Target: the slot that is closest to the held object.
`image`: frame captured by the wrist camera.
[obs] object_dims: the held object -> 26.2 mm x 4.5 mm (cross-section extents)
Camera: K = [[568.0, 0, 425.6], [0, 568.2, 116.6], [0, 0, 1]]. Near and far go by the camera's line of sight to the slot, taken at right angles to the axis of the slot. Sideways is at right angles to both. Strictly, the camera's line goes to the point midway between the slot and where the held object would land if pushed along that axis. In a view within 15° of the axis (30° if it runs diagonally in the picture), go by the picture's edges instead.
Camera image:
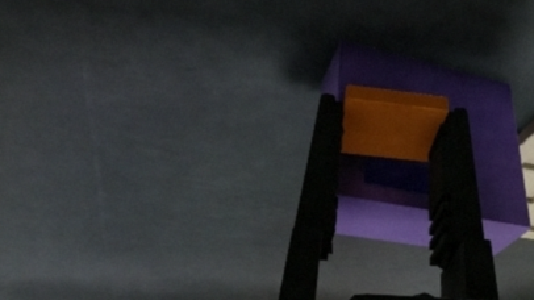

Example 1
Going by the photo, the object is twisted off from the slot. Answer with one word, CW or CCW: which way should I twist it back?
CCW
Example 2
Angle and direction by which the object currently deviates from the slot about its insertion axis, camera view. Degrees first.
2° clockwise
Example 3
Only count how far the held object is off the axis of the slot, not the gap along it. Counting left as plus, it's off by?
11.8 mm
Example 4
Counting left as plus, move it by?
-11.8 mm
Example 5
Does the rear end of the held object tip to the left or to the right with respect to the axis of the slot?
Left
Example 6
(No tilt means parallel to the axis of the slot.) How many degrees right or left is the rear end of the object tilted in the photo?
10° left.
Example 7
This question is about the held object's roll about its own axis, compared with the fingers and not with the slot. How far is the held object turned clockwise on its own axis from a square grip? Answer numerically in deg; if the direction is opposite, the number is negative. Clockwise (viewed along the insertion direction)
+1
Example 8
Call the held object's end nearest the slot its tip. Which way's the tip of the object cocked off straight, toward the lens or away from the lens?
Away
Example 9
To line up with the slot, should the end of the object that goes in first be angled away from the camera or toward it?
toward
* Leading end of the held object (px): (383, 150)
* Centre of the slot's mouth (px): (412, 178)
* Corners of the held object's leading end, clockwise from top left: (338, 139), (428, 149), (428, 162), (337, 152)
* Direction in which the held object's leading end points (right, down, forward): [-0.20, 0.56, 0.80]
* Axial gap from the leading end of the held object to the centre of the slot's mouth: 0.85 cm
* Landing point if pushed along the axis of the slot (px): (373, 164)
